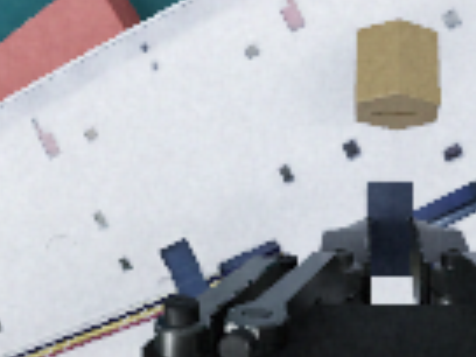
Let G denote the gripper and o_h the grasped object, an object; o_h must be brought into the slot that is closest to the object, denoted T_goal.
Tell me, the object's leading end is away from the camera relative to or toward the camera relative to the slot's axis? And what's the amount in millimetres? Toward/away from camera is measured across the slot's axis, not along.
Hard to tell from this view: somewhere between 10.0 mm toward and 3.0 mm away. I'd look again from closer, or from another side.
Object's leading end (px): [389, 181]
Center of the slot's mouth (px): [396, 113]
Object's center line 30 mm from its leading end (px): [389, 272]
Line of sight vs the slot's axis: 67°
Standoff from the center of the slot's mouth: 25.1 mm
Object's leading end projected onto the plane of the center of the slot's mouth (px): [390, 110]
